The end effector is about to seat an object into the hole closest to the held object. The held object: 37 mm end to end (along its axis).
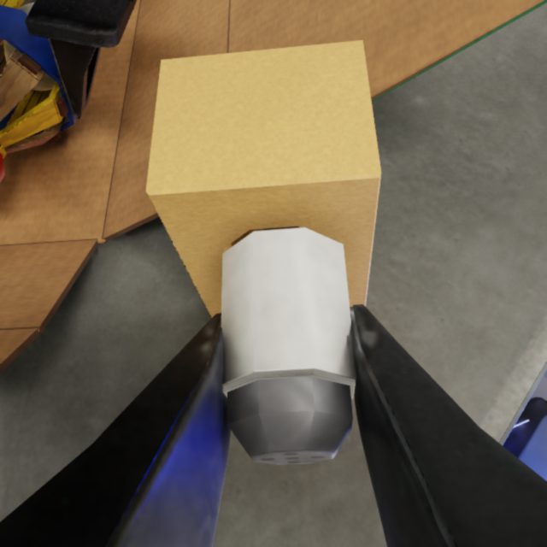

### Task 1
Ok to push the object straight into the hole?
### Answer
Not yet. Shift the object 1.1 mm left and 12.1 mm away from the camera. Then guide it straight in.
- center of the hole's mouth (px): (279, 256)
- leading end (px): (284, 258)
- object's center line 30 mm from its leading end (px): (290, 415)
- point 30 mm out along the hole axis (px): (282, 391)
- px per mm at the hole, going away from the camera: 2.3
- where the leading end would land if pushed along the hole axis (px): (283, 226)
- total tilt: 1°
